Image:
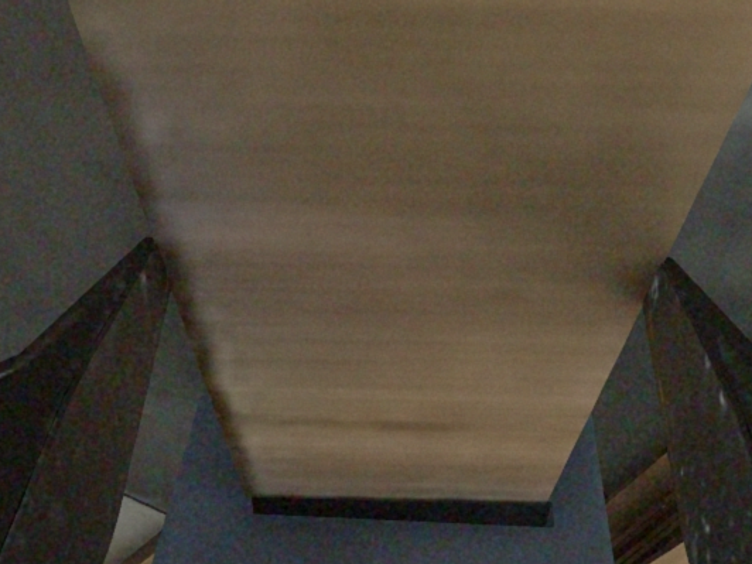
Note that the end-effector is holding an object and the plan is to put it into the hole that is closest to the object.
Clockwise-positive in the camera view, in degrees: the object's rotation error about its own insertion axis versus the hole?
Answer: -1.7°
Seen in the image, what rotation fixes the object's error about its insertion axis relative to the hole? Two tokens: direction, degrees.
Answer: clockwise 1.7
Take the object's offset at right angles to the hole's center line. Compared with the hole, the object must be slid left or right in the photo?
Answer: Right
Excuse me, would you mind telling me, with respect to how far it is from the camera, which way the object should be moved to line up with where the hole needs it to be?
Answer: Farther from the camera
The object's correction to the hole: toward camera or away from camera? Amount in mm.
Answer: Away from camera, 2.1 mm.
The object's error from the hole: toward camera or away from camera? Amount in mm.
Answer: Toward camera, 2.1 mm.
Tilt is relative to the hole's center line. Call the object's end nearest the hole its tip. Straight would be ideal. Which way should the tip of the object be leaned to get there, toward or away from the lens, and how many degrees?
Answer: Toward the lens, 15.1°
